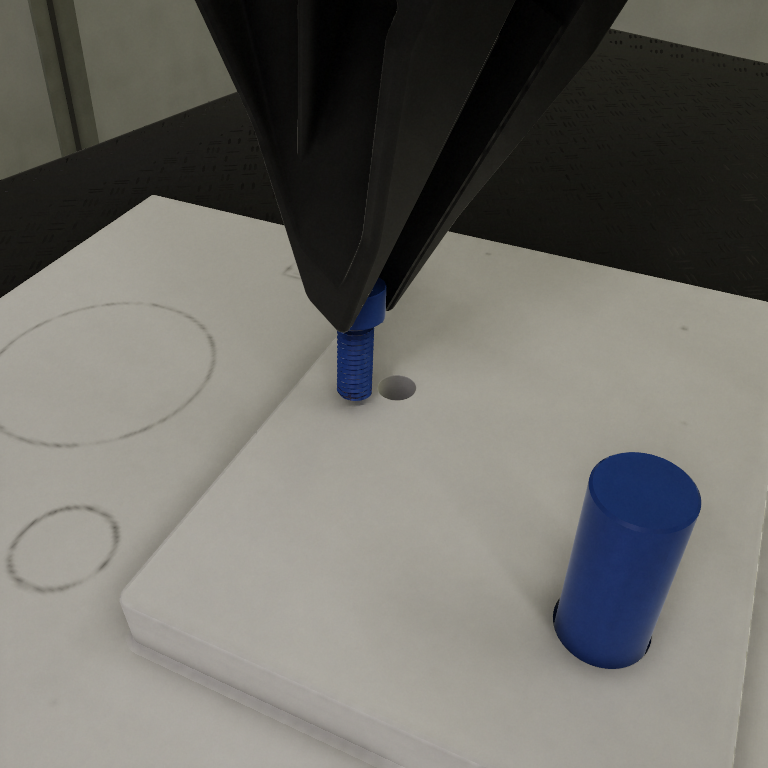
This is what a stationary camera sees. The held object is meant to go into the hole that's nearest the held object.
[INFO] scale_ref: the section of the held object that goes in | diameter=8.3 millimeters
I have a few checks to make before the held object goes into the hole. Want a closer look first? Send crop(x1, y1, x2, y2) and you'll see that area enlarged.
crop(250, 280, 450, 480)
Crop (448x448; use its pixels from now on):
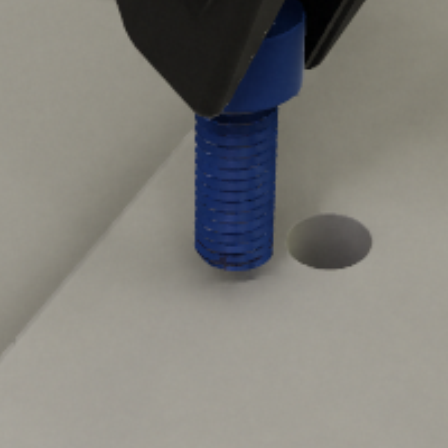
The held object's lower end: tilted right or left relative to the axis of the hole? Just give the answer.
left
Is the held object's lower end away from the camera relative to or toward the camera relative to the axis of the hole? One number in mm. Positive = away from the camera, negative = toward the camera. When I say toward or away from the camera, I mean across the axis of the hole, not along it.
-3.5
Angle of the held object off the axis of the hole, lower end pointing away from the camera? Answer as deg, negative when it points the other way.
-5
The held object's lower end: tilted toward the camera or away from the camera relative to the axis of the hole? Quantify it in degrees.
toward, 5°
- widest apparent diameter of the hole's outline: 84 px
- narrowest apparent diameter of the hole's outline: 54 px
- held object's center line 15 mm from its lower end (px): [235, 126]
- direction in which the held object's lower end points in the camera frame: [-0.03, 0.82, 0.57]
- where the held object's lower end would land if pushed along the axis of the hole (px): [234, 263]
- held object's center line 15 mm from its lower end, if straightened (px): [229, 134]
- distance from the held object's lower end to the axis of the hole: 10.6 mm
